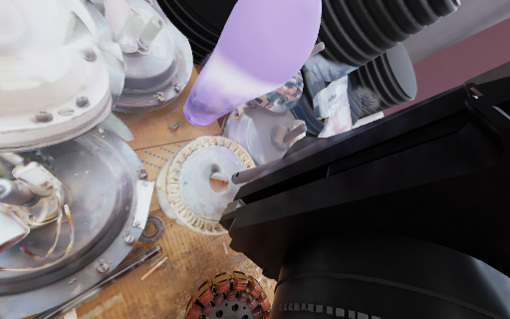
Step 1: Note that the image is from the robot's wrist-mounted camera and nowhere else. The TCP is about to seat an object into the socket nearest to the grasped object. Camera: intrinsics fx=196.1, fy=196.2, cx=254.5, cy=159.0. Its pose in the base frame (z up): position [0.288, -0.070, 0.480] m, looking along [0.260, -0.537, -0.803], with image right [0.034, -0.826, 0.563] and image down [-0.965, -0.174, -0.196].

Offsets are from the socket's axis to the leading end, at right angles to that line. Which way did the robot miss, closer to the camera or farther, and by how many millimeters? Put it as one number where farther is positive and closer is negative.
+7.5 mm
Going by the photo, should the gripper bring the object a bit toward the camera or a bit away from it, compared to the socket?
A bit toward the camera, 7.5 mm.
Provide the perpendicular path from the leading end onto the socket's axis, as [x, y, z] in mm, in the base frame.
[-1.8, 7.3, 0.0]
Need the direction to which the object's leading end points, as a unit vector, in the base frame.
[-0.01, 0.00, -1.00]
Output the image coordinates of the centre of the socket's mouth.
(219, 182)
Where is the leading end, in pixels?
(236, 179)
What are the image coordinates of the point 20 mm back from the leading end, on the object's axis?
(245, 176)
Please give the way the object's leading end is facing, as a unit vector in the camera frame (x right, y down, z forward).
[-0.56, 0.21, 0.80]
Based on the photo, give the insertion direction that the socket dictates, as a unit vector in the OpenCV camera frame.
[-0.56, 0.20, 0.80]
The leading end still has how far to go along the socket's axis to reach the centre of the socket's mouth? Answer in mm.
Unclear at this size: probably 15 to 42 mm. A closer look would settle it.
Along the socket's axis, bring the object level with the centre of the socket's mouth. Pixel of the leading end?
(224, 181)
